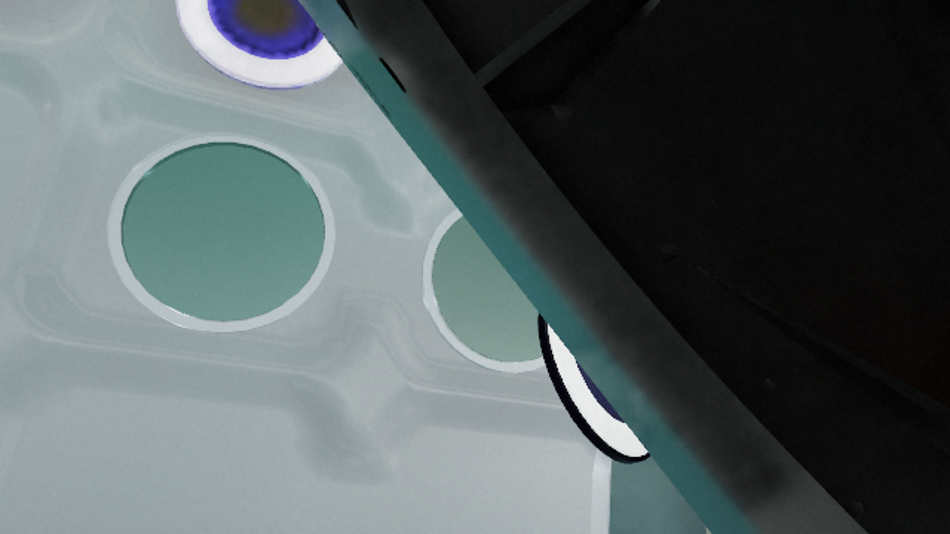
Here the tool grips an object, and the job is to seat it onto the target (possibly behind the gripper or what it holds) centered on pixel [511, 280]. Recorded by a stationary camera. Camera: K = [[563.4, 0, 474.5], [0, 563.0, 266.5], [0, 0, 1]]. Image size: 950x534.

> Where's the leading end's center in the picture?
(597, 370)
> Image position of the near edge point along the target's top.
(426, 304)
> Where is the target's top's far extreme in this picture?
(586, 259)
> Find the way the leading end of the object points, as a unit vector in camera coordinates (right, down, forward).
[-0.71, 0.47, 0.52]
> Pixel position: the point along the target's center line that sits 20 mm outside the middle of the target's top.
(545, 261)
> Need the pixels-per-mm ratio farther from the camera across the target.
3.5
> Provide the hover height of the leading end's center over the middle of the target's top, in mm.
14.8 mm
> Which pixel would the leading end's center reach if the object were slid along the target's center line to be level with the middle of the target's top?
(567, 374)
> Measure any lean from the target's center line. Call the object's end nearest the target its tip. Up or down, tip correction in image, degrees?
Up 8.8°
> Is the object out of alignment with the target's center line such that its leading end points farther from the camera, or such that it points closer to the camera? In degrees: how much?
Closer, 34.2 degrees
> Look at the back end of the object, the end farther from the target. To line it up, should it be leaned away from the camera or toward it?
Toward it
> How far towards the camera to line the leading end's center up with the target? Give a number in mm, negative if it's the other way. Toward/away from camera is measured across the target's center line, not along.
+6.5
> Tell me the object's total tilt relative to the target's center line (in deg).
35.2 degrees
